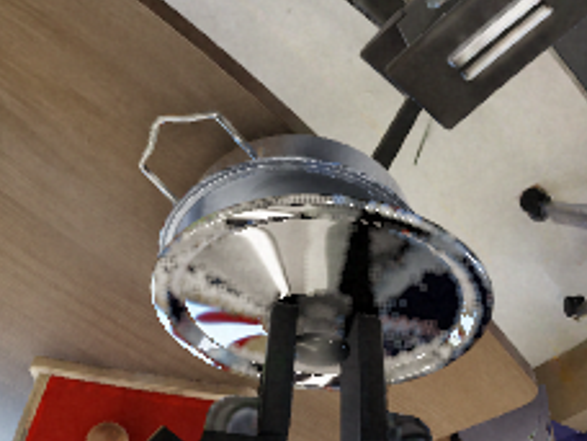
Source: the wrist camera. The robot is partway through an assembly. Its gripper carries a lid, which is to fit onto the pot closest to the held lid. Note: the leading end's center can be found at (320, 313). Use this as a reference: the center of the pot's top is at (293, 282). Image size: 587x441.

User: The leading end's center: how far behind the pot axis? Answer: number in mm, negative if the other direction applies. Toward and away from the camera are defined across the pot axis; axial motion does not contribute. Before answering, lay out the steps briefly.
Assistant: Leading end at (320, 313), pot at (293, 282)
Gap along the axis ≈ 26.8 mm
Pushed straight on, it lands at (324, 253)
Its miss has a component of 31.1 px toward the viewer
Scale that way ≈ 2.16 px/mm
Offset = 31.1 / 2.16 = 14.4 mm
Final answer: -14.4
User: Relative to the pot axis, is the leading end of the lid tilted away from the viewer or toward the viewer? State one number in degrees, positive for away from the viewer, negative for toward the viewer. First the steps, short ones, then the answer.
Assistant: If it were straight, the lid would be seen about 48° from end-on
It's seen about 58° from end-on
Its tail end leans 58 - 48 = 10° away from the viewer, so its leading end points toward the viewer
Final answer: -10
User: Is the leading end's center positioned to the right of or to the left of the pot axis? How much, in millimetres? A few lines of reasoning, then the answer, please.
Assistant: Leading end at (320, 313), pot at (293, 282)
Gap along the axis ≈ 26.8 mm
Pushed straight on, it lands at (324, 253)
Its miss has a component of 27.6 px to the right
Scale that way ≈ 2.92 px/mm
Offset = 27.6 / 2.92 = 9.5 mm
Final answer: right, 9.5 mm
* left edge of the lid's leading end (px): (177, 302)
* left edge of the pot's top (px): (158, 272)
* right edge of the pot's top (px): (431, 295)
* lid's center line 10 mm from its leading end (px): (319, 343)
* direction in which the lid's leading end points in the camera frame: [0.05, -0.87, 0.50]
